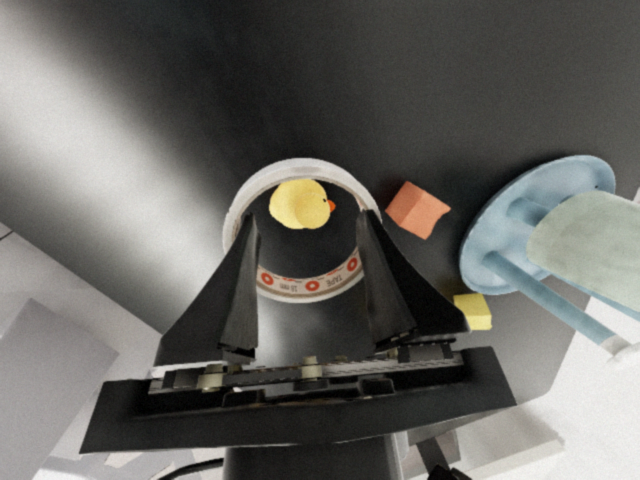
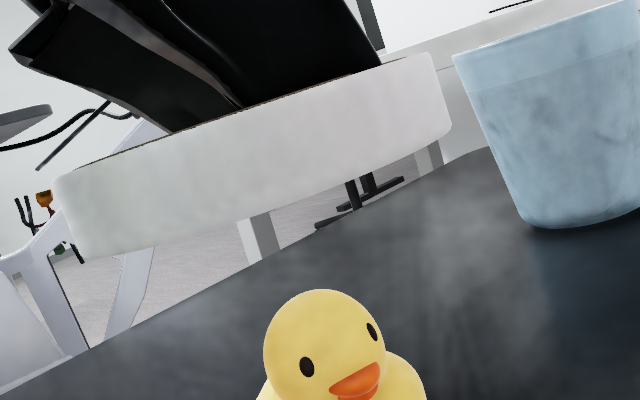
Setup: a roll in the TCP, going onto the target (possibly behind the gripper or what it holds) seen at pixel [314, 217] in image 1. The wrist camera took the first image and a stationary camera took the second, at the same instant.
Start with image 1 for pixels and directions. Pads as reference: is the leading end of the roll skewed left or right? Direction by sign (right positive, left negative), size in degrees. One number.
-4
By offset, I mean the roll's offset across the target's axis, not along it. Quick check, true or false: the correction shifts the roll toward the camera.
False
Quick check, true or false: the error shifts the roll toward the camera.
True
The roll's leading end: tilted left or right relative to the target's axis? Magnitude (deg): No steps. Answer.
1° right
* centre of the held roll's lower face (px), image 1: (304, 231)
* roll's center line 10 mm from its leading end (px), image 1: (305, 239)
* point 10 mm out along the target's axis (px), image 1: (316, 223)
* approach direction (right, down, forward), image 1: [-0.17, -0.50, 0.85]
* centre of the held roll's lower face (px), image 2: (269, 187)
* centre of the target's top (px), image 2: (306, 297)
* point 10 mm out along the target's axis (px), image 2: (292, 256)
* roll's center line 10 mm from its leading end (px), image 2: (255, 147)
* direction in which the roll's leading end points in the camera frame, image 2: [0.32, 0.93, 0.15]
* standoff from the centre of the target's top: 25.3 mm
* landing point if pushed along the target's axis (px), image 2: (303, 285)
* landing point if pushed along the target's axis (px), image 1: (300, 215)
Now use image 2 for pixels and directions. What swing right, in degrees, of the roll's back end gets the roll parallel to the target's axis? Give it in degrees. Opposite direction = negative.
1
